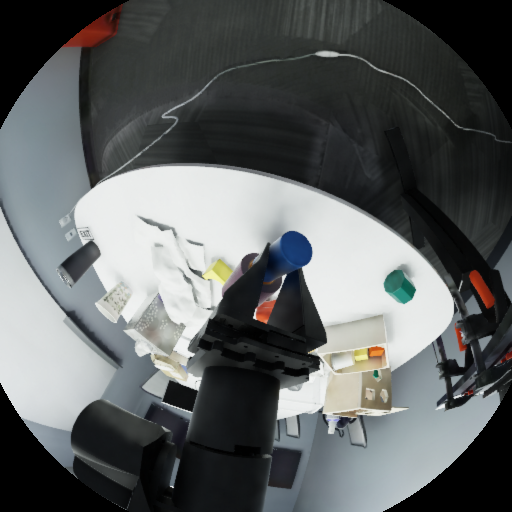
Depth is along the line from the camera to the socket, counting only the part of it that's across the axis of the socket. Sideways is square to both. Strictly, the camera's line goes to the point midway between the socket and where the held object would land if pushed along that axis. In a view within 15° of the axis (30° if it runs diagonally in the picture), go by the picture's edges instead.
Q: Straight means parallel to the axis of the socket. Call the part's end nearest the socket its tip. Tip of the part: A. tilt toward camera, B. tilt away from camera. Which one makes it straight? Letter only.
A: A
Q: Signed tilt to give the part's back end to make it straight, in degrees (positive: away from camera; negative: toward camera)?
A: +21°
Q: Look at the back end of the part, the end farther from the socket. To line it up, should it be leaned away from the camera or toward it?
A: Away
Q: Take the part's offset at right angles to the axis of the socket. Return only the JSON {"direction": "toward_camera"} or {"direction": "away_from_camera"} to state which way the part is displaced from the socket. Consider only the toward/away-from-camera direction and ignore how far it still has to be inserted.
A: {"direction": "toward_camera"}
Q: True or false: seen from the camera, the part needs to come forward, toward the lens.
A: False
